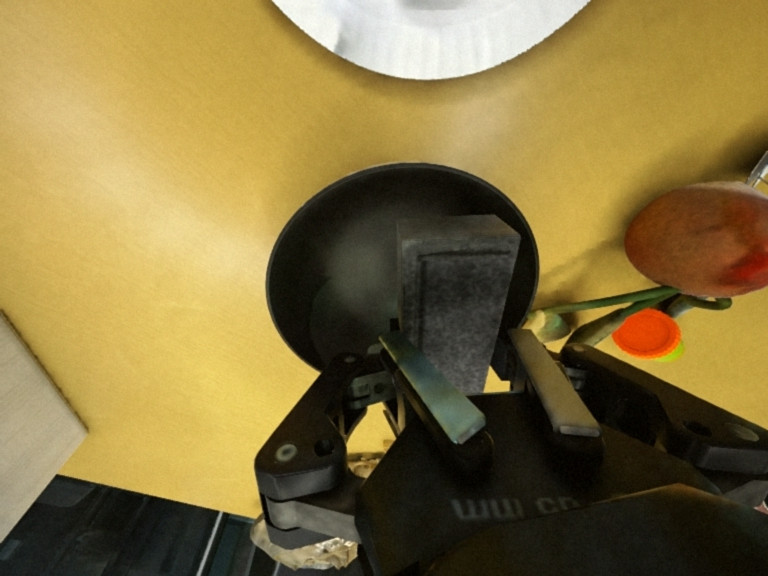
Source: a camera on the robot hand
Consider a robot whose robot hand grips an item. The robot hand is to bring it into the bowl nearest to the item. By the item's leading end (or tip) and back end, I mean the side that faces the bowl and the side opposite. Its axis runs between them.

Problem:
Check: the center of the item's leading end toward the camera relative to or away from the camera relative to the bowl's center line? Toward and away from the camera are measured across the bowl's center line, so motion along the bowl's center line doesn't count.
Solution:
away
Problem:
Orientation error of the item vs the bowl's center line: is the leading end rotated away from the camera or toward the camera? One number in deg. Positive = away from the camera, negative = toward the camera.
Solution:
3
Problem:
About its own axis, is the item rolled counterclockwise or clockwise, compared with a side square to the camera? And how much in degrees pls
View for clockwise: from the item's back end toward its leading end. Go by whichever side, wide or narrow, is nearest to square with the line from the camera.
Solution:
clockwise, 18°
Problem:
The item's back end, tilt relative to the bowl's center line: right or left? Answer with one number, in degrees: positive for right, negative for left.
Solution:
-1
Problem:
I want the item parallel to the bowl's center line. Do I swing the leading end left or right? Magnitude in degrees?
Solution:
left, 1°
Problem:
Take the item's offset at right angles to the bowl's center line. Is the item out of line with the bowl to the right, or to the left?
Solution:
right
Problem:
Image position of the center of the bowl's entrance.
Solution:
(403, 307)
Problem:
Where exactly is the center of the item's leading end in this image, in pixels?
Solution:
(437, 314)
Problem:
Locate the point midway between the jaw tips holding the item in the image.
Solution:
(437, 329)
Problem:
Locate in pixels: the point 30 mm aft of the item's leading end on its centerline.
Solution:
(448, 349)
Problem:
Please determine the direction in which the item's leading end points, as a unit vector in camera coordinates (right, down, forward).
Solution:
[-0.03, -0.52, 0.85]
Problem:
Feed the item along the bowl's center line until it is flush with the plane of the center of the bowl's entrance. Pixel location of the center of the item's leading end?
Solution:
(435, 308)
